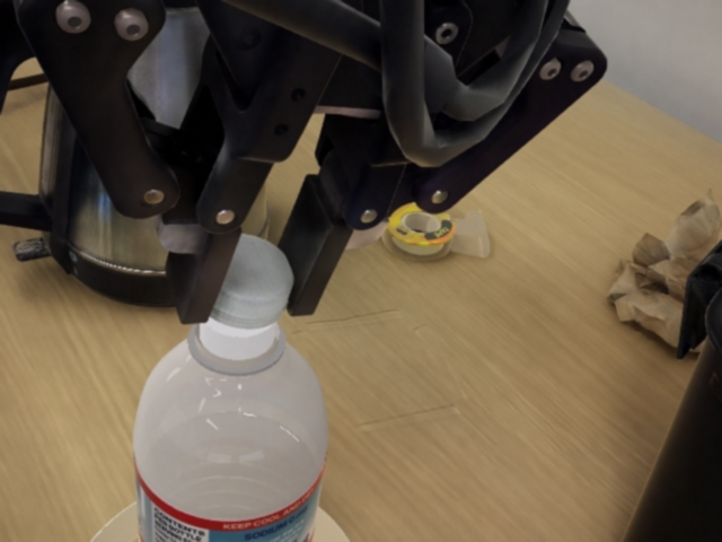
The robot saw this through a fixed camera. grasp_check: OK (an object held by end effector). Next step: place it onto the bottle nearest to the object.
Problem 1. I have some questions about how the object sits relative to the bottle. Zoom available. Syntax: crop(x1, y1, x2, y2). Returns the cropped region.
crop(150, 230, 310, 390)
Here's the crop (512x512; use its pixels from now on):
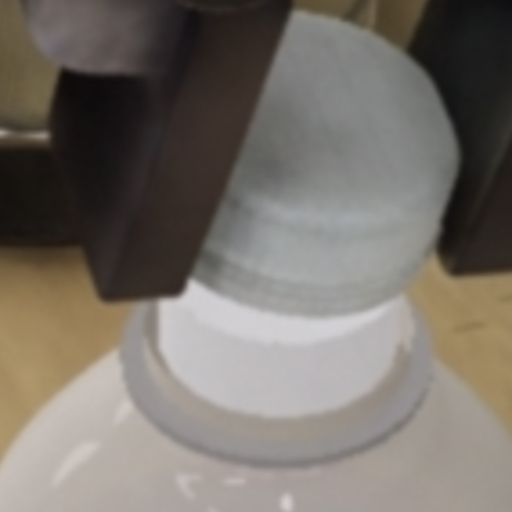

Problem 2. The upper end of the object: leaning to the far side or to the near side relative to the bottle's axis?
near side

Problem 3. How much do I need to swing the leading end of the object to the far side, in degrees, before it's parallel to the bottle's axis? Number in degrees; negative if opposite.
-5

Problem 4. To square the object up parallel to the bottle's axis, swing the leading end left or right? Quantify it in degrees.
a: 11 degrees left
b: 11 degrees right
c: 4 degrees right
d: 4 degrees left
b

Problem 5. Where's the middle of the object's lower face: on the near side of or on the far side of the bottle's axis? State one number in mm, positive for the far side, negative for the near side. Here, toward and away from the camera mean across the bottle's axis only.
0.1

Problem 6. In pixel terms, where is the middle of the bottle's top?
[283, 260]

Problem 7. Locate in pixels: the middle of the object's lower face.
[285, 201]

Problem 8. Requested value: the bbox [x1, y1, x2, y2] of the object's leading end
[129, 90, 436, 319]

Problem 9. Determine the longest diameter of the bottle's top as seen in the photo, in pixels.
245 px

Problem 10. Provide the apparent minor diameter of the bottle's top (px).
160 px

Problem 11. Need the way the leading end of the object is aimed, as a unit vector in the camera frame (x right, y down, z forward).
[-0.33, 0.70, 0.63]

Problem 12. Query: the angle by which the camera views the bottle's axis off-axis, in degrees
49 degrees

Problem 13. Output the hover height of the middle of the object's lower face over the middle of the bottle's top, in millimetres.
7.0 mm

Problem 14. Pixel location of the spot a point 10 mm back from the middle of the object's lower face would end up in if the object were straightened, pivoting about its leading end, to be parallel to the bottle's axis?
[289, 112]

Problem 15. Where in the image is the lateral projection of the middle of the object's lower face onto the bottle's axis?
[286, 201]

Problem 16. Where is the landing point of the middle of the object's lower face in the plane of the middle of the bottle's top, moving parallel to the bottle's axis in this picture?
[282, 260]
